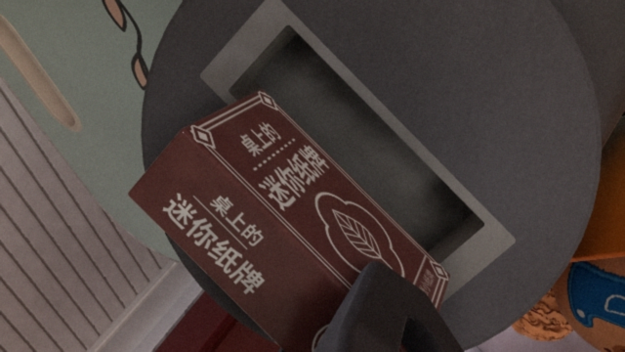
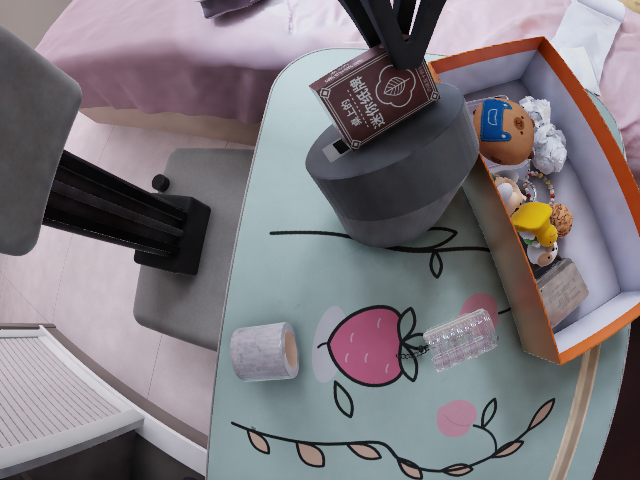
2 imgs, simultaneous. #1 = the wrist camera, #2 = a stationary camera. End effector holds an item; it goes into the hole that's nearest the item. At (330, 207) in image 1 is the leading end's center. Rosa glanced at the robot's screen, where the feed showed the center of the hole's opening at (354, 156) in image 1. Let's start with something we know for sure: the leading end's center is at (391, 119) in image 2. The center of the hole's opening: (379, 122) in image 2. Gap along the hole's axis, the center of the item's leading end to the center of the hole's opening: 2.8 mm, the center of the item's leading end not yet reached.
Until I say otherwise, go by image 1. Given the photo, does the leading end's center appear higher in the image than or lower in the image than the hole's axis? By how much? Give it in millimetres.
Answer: lower, 12 mm
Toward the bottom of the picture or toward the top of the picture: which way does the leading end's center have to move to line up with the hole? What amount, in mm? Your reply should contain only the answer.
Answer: up, 12 mm
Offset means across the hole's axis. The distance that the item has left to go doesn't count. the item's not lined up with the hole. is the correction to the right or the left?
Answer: to the right
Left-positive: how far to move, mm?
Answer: -5 mm
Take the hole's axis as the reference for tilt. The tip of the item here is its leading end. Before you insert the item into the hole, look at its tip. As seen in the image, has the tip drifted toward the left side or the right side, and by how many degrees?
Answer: The right side, 3 degrees
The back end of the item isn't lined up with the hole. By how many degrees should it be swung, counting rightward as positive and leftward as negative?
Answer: +3°
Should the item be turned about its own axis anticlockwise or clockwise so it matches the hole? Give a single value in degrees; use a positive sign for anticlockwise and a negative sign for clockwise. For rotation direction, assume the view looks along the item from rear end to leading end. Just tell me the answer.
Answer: -1
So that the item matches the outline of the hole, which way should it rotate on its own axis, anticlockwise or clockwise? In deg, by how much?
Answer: clockwise, 1°
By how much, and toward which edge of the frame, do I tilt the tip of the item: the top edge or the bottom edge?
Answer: 3° toward the bottom edge
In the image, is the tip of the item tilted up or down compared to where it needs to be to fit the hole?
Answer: up
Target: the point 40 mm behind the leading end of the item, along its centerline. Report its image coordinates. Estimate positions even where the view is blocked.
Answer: (271, 276)
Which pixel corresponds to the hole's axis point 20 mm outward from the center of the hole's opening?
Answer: (336, 177)
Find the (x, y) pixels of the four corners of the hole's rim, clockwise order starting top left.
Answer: (288, 23), (485, 224), (417, 283), (227, 90)
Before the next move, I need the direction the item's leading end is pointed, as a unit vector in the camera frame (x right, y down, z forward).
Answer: [0.30, -0.29, 0.91]
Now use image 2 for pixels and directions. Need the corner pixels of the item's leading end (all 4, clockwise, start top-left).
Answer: (343, 141), (424, 91), (441, 98), (353, 152)
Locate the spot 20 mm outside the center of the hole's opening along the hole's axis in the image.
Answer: (365, 95)
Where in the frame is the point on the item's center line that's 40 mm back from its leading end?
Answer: (361, 60)
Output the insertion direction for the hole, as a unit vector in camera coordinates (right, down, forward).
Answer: [0.51, 0.66, 0.55]
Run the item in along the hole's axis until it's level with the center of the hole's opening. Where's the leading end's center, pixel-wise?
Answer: (393, 123)
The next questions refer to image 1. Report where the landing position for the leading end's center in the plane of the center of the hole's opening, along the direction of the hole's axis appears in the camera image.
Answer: (332, 203)
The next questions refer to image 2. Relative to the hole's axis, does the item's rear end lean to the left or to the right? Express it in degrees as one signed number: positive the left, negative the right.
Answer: -1
